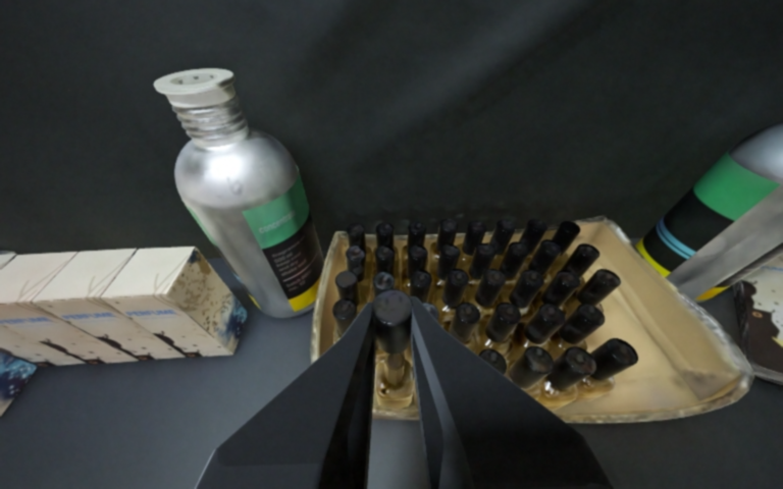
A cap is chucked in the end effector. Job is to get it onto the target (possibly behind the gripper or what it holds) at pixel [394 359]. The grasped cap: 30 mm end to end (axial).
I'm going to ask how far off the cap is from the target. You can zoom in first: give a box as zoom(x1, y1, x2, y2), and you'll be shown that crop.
zoom(300, 270, 450, 420)
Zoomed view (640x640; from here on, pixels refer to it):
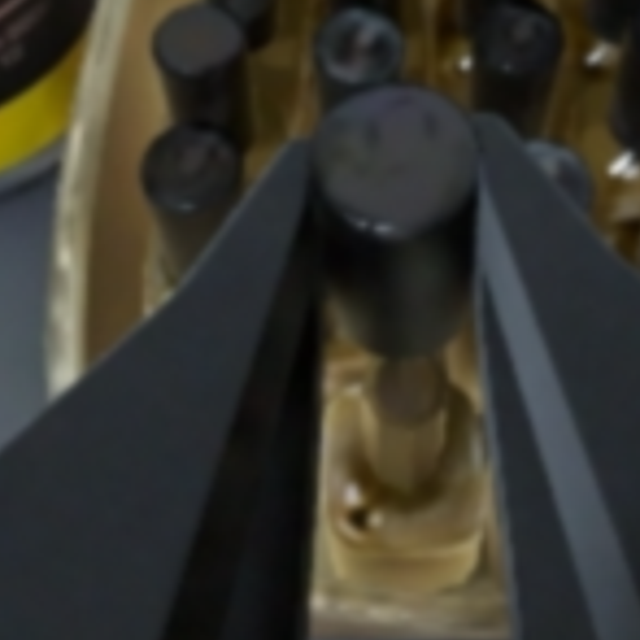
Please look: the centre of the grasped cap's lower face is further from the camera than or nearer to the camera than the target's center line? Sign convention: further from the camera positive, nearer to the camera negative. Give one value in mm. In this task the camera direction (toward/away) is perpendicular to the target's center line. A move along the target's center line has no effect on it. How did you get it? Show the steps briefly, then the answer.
Leading end at [402, 289], target at [405, 384]
Gap along the axis ≈ 39.3 mm
Pushed straight on, it lands at [400, 418]
Its miss has a component of 34.0 px nearer to the camera
Scale that way ≈ 7.75 px/mm
Offset = 34.0 / 7.75 = 4.4 mm
So: -4.4
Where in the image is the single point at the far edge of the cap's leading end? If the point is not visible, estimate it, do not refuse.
[403, 219]
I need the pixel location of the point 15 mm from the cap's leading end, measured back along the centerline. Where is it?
[398, 226]
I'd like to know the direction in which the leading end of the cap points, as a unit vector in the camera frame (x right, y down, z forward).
[0.03, 0.67, 0.74]
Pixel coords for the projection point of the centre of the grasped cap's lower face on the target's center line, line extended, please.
[407, 250]
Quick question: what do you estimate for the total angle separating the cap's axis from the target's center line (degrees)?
2
